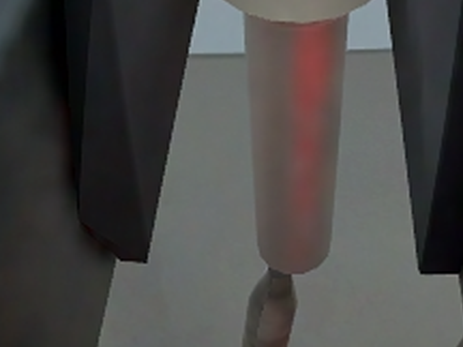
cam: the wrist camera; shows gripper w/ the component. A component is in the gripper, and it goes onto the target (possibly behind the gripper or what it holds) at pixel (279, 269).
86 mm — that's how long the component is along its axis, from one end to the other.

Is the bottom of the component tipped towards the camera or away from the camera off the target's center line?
away

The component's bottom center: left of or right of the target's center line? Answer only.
right

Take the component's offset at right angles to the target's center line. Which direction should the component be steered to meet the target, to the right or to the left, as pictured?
It should be steered to the left.
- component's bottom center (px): [294, 242]
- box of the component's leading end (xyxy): [257, 212, 330, 274]
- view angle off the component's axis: 27.8 deg
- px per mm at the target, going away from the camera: 4.8
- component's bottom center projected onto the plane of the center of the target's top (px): [288, 269]
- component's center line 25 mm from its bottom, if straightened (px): [312, 152]
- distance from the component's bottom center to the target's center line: 0.2 cm
